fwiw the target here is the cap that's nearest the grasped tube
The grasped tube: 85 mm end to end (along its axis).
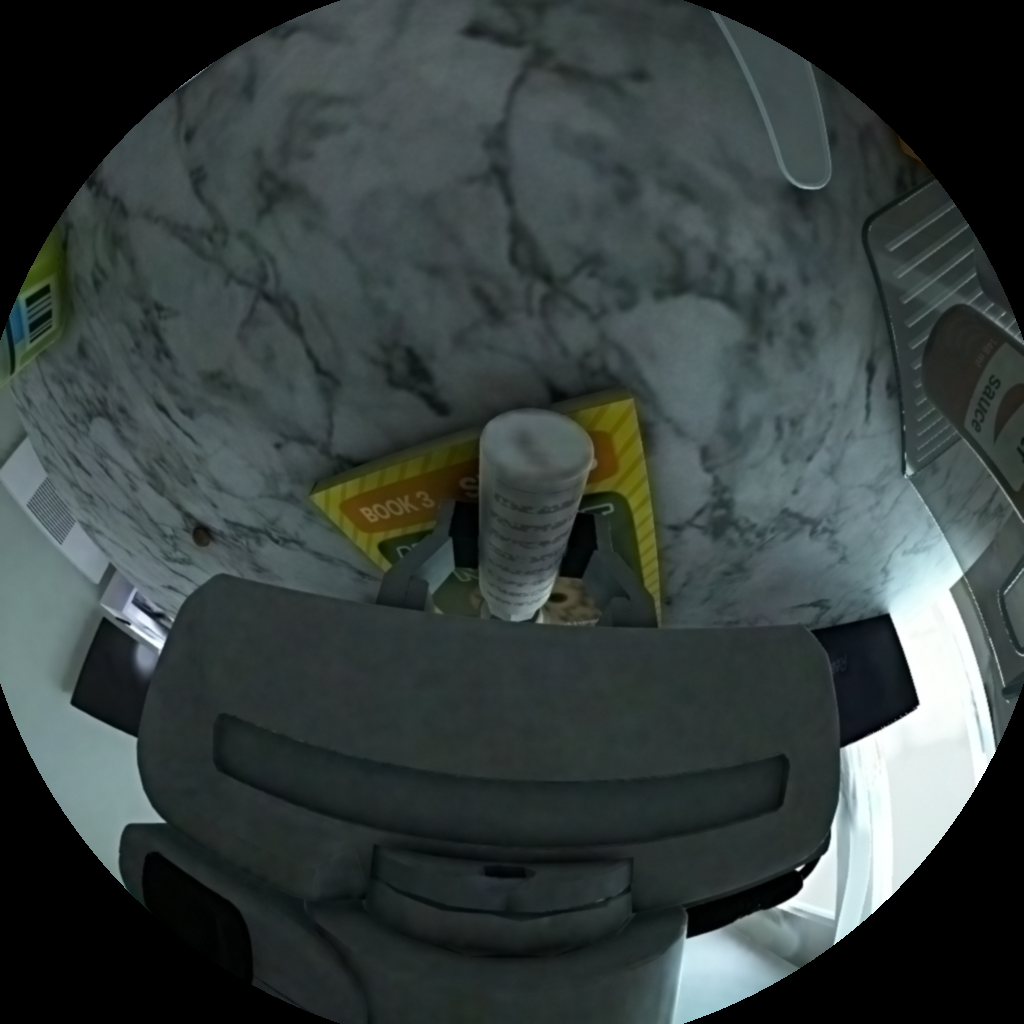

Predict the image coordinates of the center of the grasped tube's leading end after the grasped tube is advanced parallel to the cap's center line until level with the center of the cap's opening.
(517, 609)
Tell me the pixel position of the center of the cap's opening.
(507, 609)
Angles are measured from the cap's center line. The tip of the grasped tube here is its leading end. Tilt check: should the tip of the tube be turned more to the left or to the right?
right
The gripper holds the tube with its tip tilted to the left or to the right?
The tip is tilted to the left.
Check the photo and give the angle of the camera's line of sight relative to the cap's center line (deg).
31°
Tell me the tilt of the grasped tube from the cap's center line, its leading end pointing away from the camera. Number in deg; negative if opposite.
9
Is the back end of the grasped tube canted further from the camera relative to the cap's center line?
no
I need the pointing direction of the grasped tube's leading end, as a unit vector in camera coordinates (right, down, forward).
[-0.07, 0.64, 0.76]
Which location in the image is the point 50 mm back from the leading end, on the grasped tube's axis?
(524, 525)
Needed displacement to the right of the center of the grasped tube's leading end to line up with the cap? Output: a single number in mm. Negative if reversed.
-4.1
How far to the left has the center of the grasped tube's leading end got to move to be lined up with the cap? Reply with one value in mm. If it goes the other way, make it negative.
4.1
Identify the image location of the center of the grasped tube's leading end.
(513, 598)
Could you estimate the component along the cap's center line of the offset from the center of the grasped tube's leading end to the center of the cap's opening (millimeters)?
10.2 mm
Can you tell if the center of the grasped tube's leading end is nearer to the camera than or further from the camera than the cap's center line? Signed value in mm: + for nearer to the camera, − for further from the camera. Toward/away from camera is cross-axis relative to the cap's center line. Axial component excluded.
1.7
